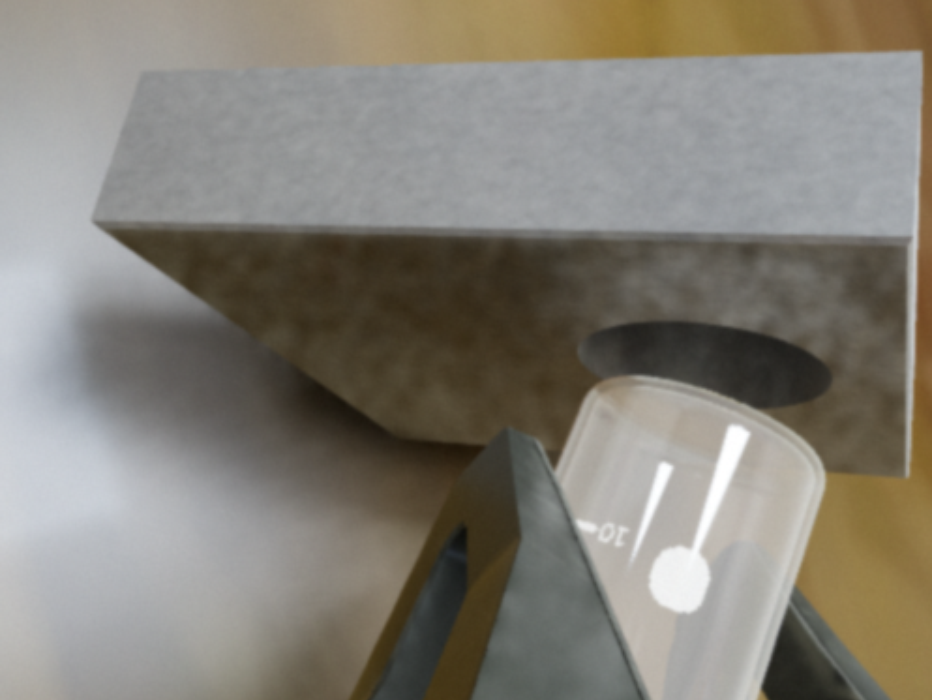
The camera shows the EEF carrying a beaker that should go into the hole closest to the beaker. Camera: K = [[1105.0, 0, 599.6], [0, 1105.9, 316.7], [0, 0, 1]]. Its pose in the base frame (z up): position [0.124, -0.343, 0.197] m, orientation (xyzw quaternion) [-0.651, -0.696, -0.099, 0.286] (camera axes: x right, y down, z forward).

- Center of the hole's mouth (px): (703, 369)
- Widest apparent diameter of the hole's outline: 255 px
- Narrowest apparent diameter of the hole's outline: 83 px
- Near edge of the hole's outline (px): (707, 323)
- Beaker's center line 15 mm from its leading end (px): (670, 532)
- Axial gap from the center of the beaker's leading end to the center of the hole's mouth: 8 mm
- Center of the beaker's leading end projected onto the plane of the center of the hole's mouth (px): (716, 365)
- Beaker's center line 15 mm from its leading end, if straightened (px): (696, 539)
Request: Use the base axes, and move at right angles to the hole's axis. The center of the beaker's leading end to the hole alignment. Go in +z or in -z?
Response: -z
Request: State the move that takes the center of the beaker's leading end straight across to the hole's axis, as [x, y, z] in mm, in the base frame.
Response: [0.0, 0.0, -2.9]
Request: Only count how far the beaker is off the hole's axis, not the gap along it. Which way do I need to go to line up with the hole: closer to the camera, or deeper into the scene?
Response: Deeper into the scene.
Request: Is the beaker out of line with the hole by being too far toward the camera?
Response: Yes
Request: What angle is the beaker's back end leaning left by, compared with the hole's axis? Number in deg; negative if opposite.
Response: 12.9
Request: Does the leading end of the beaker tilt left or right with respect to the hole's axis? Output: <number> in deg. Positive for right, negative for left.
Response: 12.9
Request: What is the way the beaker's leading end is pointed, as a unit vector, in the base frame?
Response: [-0.93, 0.35, 0.13]
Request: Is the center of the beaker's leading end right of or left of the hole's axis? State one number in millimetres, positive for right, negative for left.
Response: 2
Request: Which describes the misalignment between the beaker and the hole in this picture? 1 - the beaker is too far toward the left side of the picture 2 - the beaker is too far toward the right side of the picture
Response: 2
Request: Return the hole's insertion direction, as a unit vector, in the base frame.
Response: [-0.98, 0.18, 0.00]
